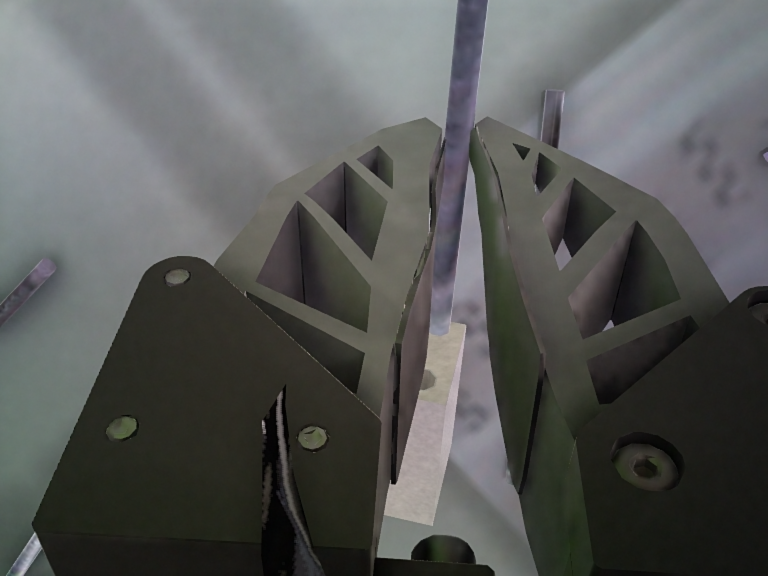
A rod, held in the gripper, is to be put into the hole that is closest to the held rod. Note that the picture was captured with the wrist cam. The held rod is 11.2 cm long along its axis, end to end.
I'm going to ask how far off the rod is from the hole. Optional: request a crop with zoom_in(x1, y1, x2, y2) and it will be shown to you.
zoom_in(220, 200, 500, 480)
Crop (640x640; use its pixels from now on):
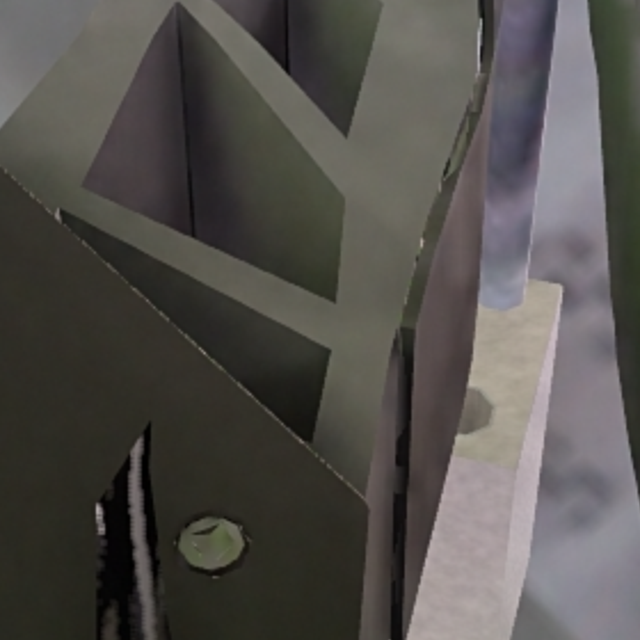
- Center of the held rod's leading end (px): x=498, y=292
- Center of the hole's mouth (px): x=459, y=409
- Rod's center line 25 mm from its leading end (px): x=524, y=50
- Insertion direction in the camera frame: [-0.03, 0.76, 0.65]
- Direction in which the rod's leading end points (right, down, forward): [-0.04, 0.79, 0.61]
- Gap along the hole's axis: 0.018 m
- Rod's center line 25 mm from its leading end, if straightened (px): x=520, y=60
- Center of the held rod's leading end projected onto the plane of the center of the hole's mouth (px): x=485, y=433
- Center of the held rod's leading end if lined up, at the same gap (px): x=471, y=269

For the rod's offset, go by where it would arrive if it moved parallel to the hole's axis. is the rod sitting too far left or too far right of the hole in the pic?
too far right

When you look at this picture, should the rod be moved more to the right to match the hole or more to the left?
left

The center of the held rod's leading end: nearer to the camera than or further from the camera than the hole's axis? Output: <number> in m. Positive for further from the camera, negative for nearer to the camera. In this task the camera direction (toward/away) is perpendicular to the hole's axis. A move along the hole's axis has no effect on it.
-0.003

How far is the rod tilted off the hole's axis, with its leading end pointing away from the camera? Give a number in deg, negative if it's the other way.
-3

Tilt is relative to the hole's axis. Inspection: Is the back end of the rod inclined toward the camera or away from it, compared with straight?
The back end is inclined 3° away from the camera.
